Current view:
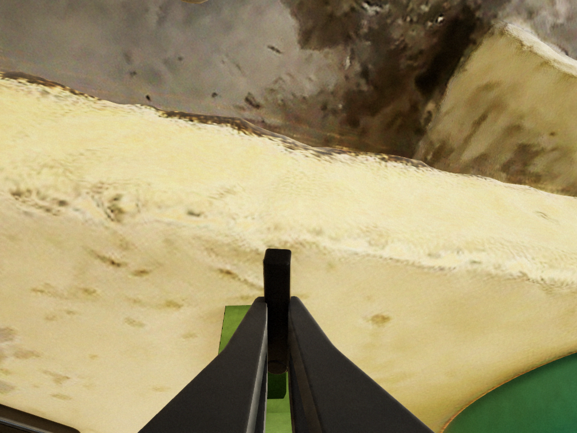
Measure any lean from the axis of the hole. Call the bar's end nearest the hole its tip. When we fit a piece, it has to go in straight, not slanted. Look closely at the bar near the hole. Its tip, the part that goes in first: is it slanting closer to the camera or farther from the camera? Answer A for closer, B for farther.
A
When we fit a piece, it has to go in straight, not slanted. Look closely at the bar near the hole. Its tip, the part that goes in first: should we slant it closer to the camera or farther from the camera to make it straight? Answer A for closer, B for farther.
B
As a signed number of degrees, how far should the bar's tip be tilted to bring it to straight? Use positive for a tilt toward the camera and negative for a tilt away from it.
-6°
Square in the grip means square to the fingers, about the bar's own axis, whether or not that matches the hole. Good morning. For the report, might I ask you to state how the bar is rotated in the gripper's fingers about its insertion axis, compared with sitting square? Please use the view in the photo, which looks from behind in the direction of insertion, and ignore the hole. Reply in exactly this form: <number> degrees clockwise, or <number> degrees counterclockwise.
7 degrees clockwise
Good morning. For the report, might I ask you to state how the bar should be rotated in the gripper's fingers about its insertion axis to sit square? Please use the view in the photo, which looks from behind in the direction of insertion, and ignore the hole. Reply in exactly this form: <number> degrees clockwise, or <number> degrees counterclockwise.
7 degrees counterclockwise
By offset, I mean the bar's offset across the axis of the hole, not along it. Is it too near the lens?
Yes
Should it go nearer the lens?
No
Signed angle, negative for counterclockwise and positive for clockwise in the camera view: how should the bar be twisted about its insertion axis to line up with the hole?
-5°
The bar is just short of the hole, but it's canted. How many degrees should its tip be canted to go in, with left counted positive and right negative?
-4°
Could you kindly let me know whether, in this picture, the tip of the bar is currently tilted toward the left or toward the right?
The tip is tilted toward the left.
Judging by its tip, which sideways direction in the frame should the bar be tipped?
Right
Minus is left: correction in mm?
-4.1 mm
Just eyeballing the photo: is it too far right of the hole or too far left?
It's too far right.
